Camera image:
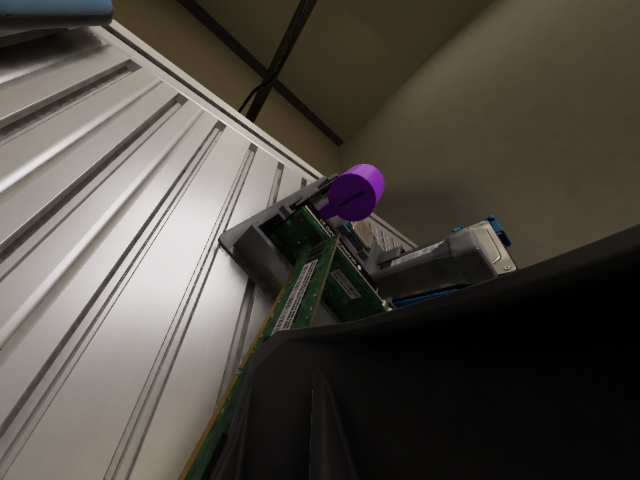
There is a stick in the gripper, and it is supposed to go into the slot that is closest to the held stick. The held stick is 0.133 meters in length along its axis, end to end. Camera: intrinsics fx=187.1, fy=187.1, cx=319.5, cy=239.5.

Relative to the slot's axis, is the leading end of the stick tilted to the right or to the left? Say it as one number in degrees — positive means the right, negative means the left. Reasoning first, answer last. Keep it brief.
Leading end at (319, 244)
50 mm back along its center line: (289, 312)
If it were straight, that would be at (270, 304)
The difference has a component of 19.5 px to the right
At about 2.13 px/mm, that's 19.5 / 2.13 = 9.2 mm
Its back end leans asin(9.2 / 50) = 11° that way, so its leading end points to the left
Answer: -11

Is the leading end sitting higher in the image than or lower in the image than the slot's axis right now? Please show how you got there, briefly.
Leading end at (319, 244), slot at (350, 199)
Gap along the axis ≈ 89.5 mm
Pushed straight in, it lands at (358, 197)
Its miss has a component of 2.7 px toward the top of the picture
Scale that way ≈ 0.96 px/mm
Offset = 2.7 / 0.96 = 2.8 mm
Answer: Higher
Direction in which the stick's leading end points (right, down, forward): [0.25, -0.55, 0.79]
